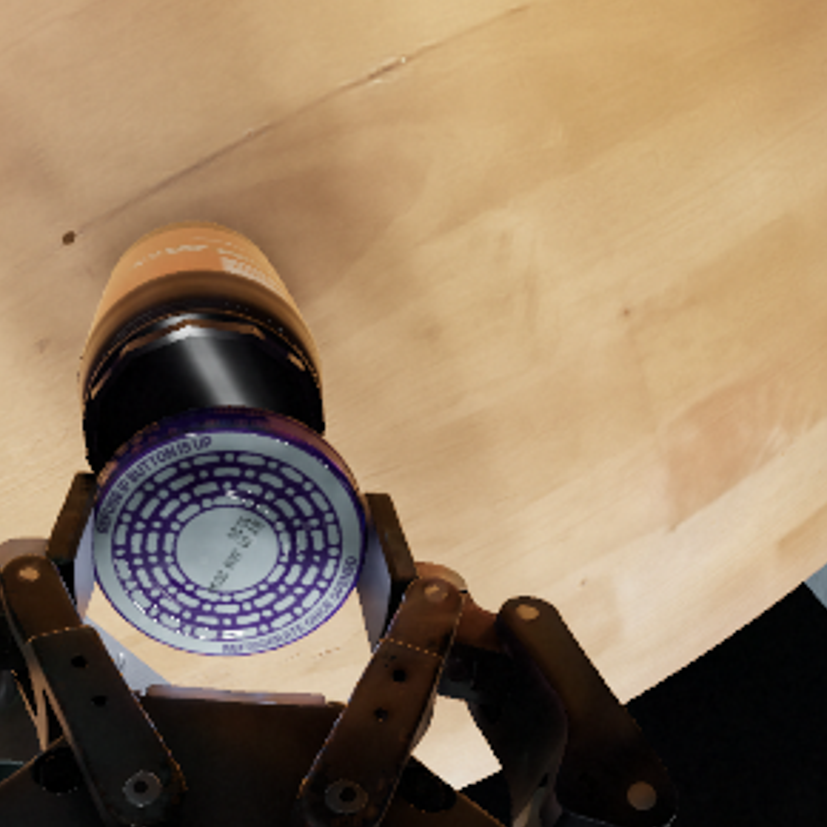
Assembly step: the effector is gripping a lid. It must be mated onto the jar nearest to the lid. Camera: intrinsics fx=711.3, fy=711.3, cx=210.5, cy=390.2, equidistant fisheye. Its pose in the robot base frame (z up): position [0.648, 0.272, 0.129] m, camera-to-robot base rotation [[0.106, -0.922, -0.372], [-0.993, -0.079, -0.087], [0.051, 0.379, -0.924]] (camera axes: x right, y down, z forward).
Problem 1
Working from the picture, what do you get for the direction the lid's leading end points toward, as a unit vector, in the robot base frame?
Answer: [-0.02, -0.07, -1.00]
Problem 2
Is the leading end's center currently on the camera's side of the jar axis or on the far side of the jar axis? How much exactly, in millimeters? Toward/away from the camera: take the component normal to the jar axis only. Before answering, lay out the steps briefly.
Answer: Leading end at (227, 532), jar at (205, 442)
Gap along the axis ≈ 12.3 mm
Pushed straight on, it lands at (223, 506)
Its miss has a component of 64.8 px away from the camera
Scale that way ≈ 3.47 px/mm
Offset = 64.8 / 3.47 = 18.7 mm
Final answer: 18.7 mm to the far side
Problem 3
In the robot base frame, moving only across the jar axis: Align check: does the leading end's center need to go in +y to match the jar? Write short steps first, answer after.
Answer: Move right ≈ -2.7 mm, along [0.21, -0.98, 0.00]
Move away from the camera ≈ -18.7 mm, along [-0.98, -0.21, 0.00]
y: -2.7 × -0.98 + -18.7 × -0.21 = 6.6 mm
Final answer: Yes
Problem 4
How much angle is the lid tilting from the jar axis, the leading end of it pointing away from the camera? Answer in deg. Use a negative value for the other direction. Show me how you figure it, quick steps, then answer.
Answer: Leading end at (227, 532)
10 mm back along its center line: (227, 555)
If it were straight, that would be at (230, 556)
The difference has a component of 1.0 px towards the camera
At about 3.5 px/mm, that's 1.0 / 3.5 = 0.3 mm
Its tail end leans asin(0.3 / 10) = 2° that way, so its leading end points away from the camera
Final answer: 2
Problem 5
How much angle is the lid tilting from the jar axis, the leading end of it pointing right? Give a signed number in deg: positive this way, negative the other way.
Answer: 4
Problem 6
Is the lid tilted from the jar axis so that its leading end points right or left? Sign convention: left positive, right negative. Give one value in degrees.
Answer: -4
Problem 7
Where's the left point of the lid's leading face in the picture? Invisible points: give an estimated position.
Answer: (91, 541)
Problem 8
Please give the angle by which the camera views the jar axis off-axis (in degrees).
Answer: 27
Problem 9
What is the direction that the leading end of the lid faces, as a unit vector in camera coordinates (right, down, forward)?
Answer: [0.01, -0.36, 0.93]
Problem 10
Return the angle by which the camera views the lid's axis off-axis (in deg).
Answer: 32
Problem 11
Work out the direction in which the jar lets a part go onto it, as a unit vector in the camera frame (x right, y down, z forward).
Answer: [-0.05, -0.38, 0.92]
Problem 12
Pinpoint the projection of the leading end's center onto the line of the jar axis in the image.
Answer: (208, 466)
